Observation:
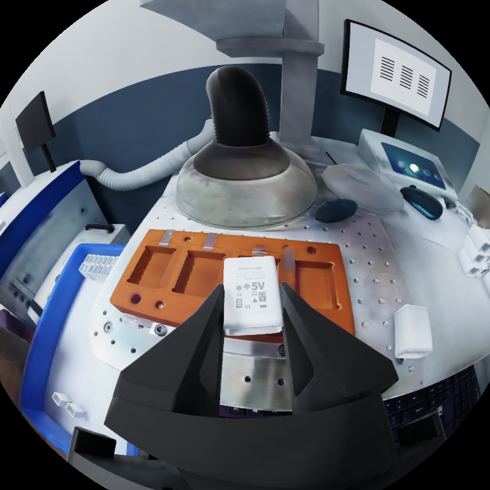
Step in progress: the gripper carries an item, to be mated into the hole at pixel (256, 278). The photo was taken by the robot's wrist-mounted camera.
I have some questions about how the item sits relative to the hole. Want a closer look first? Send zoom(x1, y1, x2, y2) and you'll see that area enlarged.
zoom(80, 200, 320, 440)
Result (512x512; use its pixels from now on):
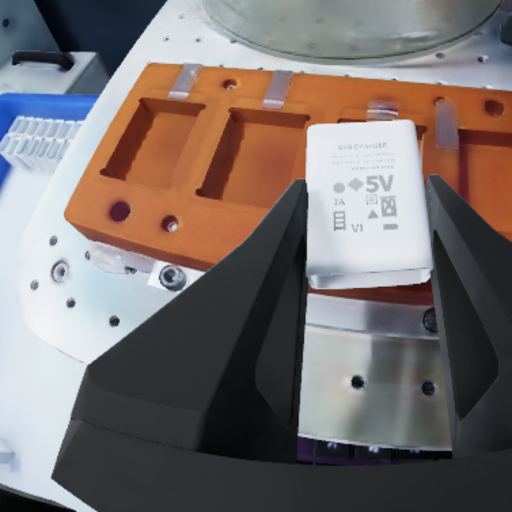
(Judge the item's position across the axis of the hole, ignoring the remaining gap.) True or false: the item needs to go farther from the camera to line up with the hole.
True
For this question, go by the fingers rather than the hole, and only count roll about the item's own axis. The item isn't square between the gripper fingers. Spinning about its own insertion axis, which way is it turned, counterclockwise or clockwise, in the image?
counterclockwise
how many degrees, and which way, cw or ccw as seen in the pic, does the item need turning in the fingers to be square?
2° cw
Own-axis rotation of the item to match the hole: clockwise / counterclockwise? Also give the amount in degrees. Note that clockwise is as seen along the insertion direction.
10° clockwise
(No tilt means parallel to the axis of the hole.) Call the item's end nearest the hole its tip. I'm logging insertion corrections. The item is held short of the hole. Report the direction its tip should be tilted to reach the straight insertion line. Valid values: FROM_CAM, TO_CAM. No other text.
TO_CAM
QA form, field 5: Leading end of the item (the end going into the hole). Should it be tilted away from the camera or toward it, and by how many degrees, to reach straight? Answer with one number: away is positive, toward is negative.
-7°
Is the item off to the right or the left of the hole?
It's off to the left.
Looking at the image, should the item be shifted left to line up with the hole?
No
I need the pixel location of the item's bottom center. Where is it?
(365, 217)
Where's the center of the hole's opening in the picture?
(377, 167)
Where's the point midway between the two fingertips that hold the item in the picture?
(367, 194)
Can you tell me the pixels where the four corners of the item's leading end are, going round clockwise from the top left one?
(314, 157), (408, 152), (423, 282), (315, 289)
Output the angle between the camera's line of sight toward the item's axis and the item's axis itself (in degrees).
19
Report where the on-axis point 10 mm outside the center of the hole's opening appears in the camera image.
(377, 153)
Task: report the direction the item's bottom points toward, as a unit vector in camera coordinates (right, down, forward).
[0.02, 0.59, 0.81]
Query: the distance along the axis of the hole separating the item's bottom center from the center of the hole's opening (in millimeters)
15.0
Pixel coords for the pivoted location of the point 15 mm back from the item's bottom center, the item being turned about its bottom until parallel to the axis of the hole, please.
(365, 195)
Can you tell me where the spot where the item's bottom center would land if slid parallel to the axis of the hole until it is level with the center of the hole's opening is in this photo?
(364, 236)
